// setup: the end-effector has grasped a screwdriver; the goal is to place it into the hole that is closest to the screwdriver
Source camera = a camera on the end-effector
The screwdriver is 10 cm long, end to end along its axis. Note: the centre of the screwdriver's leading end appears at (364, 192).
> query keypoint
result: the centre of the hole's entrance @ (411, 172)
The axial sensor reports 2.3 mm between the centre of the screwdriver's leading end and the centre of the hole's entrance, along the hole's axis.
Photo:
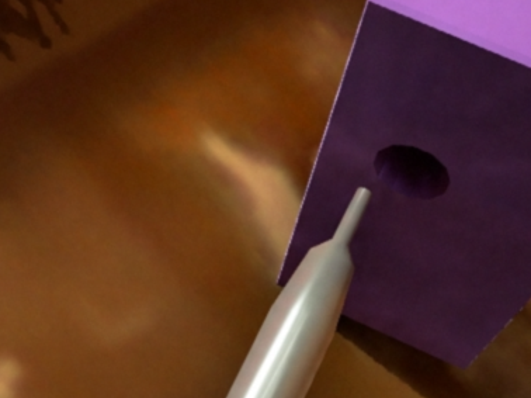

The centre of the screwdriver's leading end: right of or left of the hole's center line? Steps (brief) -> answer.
Leading end at (364, 192), hole at (411, 172)
Gap along the axis ≈ 2.3 mm
Pushed straight in, it lands at (372, 175)
Its miss has a component of 33.9 px left
Scale that way ≈ 10.29 px/mm
Offset = 33.9 / 10.29 = 3.3 mm
Answer: left

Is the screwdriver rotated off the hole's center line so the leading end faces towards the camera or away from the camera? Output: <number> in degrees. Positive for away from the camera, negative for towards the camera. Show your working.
If it were straight, the screwdriver would be seen about 55° from end-on
It's seen about 64° from end-on
Its rear end leans 64 - 55 = 9° away from the camera, so its leading end points towards the camera
Answer: -9

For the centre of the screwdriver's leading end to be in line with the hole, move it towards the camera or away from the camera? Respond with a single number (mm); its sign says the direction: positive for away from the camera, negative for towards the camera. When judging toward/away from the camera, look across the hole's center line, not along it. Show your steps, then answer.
Leading end at (364, 192), hole at (411, 172)
Gap along the axis ≈ 2.3 mm
Pushed straight in, it lands at (372, 175)
Its miss has a component of 17.2 px away from the camera
Scale that way ≈ 6.31 px/mm
Offset = 17.2 / 6.31 = 2.7 mm
Answer: -2.7

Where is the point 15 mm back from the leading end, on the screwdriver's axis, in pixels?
(301, 324)

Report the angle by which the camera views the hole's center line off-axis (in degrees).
52

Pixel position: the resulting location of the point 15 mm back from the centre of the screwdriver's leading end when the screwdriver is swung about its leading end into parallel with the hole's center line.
(306, 315)

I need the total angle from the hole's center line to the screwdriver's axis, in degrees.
10
